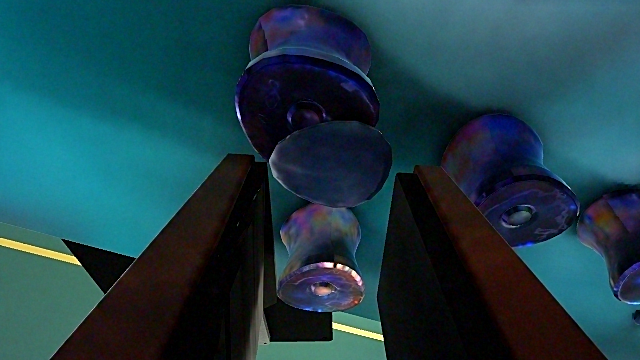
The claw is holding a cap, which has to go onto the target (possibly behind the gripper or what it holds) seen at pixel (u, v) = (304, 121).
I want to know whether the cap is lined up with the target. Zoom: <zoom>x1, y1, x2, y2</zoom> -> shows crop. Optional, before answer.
<zoom>210, 0, 490, 280</zoom>
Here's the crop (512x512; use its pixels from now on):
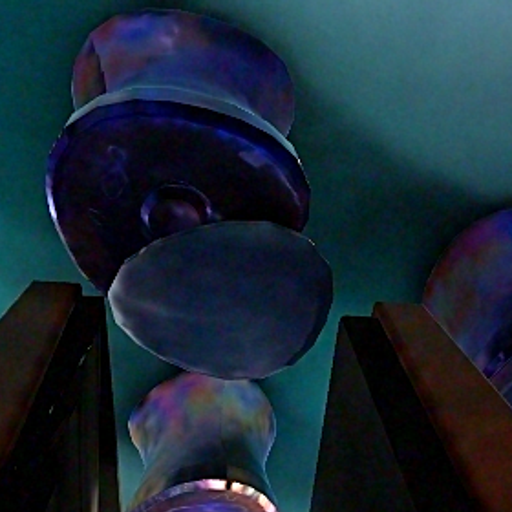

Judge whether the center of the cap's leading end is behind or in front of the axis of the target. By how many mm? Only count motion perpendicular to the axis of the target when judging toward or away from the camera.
6.2 mm behind

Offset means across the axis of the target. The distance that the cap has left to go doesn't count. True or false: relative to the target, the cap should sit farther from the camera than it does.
False

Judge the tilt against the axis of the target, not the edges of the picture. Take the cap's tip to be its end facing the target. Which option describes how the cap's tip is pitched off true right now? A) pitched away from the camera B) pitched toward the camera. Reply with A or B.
B

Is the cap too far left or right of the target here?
right

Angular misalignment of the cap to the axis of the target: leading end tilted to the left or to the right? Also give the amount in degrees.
1.3° right

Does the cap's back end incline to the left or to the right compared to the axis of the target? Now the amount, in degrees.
1.3° left

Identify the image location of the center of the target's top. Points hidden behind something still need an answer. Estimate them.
(173, 222)

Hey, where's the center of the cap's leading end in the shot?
(225, 301)

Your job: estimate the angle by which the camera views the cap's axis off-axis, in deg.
45.3

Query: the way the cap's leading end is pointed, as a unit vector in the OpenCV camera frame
[0.03, -0.74, 0.67]

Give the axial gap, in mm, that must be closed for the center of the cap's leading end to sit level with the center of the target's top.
3.4 mm

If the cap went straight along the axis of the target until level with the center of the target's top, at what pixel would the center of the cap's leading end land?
(224, 277)
